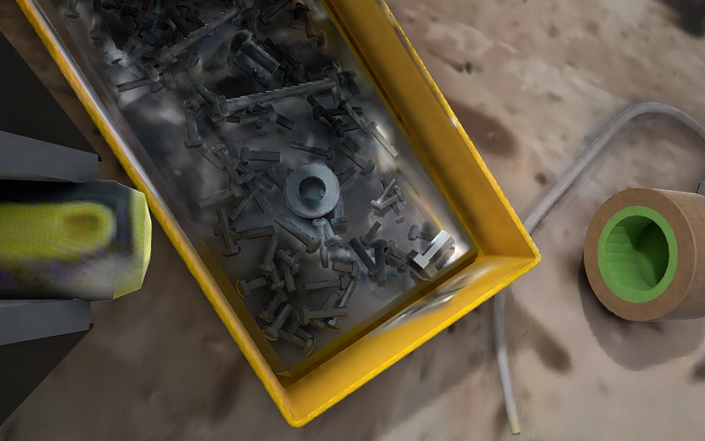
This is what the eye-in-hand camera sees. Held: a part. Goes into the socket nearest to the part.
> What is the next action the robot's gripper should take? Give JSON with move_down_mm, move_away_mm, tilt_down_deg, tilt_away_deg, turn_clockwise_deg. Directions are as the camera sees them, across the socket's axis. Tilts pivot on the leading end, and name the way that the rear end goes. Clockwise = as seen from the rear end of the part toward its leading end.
{"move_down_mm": -0.2, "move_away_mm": 3.3, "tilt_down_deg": -1, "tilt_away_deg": -18, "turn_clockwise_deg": 0}
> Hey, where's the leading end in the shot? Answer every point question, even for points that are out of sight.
(150, 240)
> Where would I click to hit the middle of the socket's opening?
(635, 254)
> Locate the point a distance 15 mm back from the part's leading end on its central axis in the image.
(68, 240)
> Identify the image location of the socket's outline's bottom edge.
(635, 293)
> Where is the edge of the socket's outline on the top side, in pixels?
(635, 214)
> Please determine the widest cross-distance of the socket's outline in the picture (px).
78
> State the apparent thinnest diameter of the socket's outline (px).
64
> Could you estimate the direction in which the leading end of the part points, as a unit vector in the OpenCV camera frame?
[0.93, 0.04, 0.37]
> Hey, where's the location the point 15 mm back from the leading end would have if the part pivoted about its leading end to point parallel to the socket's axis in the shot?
(71, 238)
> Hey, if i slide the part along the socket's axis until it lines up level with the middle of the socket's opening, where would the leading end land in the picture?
(644, 254)
